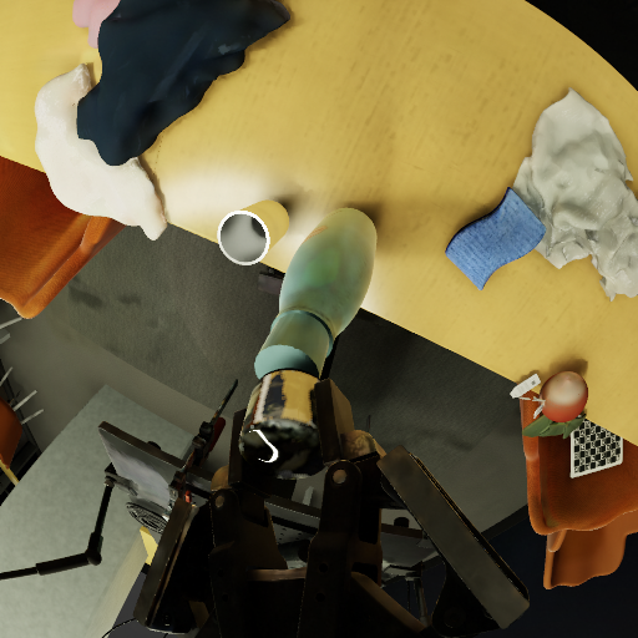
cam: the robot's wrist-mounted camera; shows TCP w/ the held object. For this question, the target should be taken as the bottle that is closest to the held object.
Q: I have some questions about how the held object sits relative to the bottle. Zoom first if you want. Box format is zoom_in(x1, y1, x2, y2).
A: zoom_in(170, 290, 390, 510)
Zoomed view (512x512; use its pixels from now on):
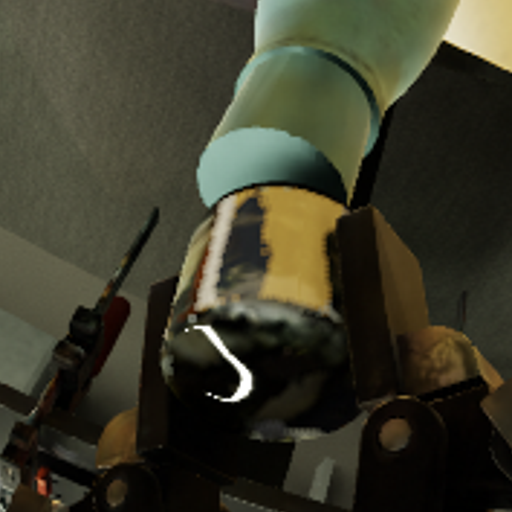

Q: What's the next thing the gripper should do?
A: Tilt the held object's tail end 10° left and 6° away from the camera, pivoting on its leading end. Move the held object 7 mm left and 6 mm towards the camera. Then guide it straight on.

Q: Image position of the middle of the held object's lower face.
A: [284, 253]

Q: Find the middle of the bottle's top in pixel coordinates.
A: [271, 193]

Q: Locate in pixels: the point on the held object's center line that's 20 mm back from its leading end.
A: [276, 325]

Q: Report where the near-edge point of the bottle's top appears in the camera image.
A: [293, 135]

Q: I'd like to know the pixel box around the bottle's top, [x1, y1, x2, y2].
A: [196, 128, 347, 251]

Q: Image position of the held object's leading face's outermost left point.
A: [197, 227]

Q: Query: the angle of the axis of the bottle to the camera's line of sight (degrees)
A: 42

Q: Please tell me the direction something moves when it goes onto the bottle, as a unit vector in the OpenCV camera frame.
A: [0.19, -0.48, 0.85]

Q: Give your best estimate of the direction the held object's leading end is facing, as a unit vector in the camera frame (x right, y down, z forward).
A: [0.00, -0.46, 0.89]

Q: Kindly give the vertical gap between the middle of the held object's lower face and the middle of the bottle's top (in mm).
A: 9

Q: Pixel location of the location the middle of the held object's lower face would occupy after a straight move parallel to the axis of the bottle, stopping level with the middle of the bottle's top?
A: [294, 224]

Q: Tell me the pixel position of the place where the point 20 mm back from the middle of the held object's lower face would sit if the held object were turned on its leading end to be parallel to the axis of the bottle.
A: [256, 326]
